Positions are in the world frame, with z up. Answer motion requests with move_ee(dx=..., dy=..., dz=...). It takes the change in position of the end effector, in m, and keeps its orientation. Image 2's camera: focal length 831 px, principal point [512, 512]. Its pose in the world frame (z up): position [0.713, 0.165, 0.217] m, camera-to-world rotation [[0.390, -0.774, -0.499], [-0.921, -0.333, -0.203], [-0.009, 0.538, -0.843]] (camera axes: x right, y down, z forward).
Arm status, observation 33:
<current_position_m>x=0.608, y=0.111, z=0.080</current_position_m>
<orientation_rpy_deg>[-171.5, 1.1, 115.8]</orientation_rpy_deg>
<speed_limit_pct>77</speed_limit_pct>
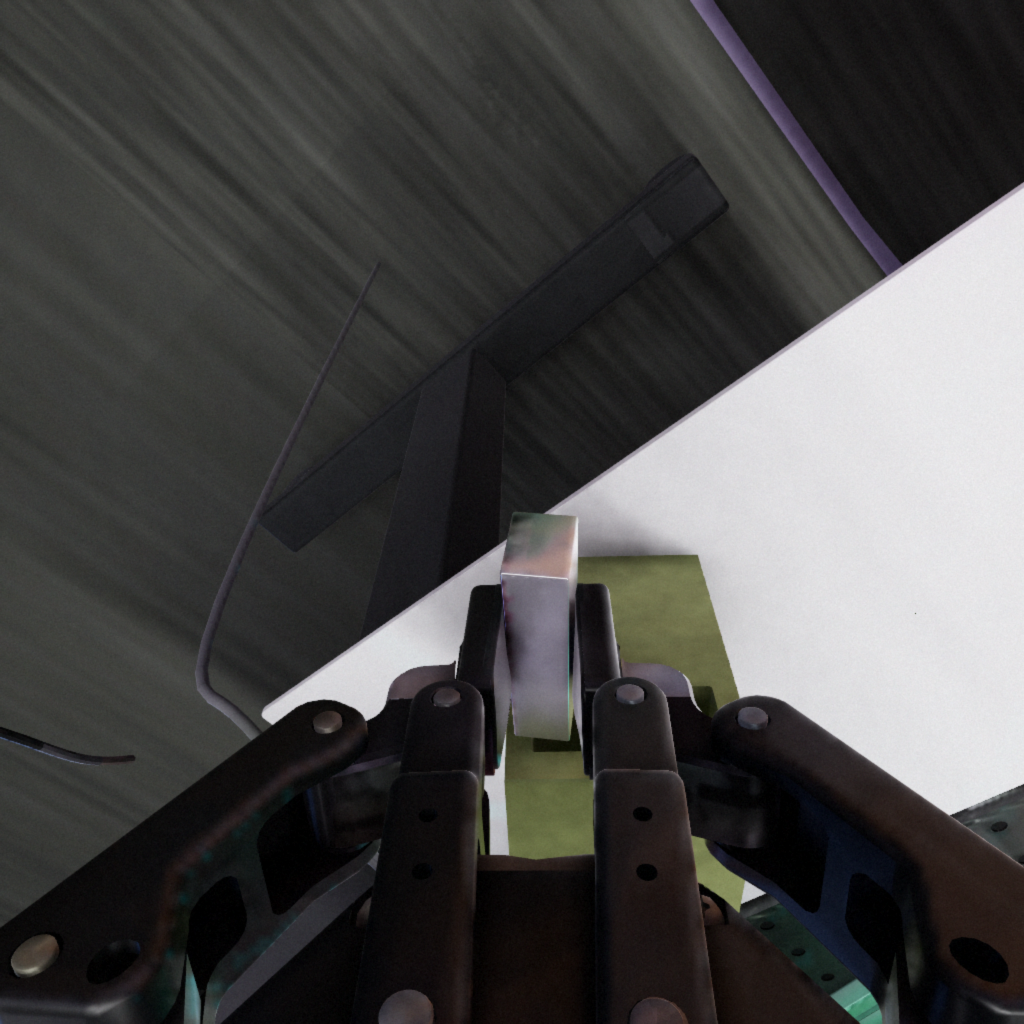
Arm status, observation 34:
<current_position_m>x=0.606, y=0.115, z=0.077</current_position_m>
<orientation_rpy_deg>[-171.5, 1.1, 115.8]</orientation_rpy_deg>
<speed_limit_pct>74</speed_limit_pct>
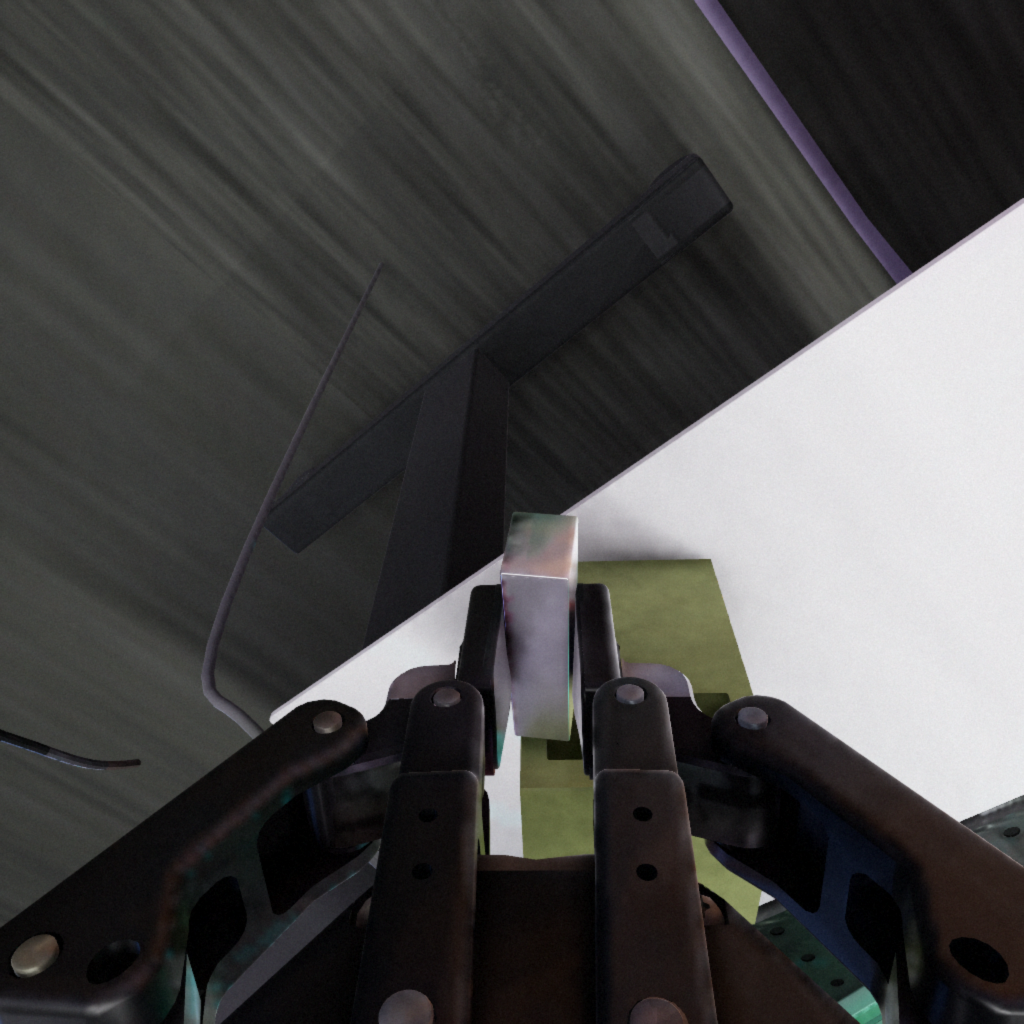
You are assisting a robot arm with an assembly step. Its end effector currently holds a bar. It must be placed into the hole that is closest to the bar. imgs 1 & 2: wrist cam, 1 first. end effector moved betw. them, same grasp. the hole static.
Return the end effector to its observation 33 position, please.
move_ee(dx=0.002, dy=-0.004, dz=0.003)
